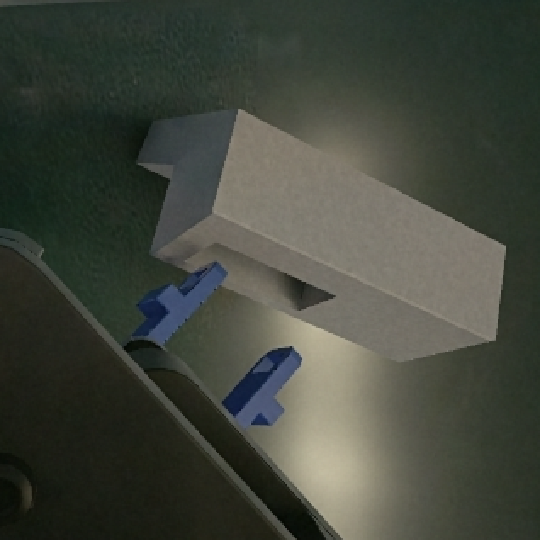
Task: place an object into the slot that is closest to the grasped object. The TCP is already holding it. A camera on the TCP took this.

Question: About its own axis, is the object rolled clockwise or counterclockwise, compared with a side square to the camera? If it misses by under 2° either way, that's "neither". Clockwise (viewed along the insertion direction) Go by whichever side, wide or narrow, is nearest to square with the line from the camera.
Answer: clockwise
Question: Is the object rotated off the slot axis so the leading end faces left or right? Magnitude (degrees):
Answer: 26.6° right
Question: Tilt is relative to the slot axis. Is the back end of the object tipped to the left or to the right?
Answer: left
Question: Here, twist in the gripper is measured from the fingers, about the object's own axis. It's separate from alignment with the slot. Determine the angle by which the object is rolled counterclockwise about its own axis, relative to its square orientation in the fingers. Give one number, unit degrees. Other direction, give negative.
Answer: +1.2
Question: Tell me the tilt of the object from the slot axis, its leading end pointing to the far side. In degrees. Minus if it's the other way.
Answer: +6.6
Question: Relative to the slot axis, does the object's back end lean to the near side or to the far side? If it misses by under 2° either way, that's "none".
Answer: near side
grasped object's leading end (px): (251, 312)
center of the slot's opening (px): (259, 278)
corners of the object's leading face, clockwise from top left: (197, 267), (219, 258), (306, 358), (280, 361)
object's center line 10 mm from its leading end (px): (223, 342)
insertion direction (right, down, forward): [0.25, -0.91, 0.33]
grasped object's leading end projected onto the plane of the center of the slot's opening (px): (258, 278)
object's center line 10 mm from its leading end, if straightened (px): (241, 352)
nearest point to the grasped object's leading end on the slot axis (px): (252, 312)
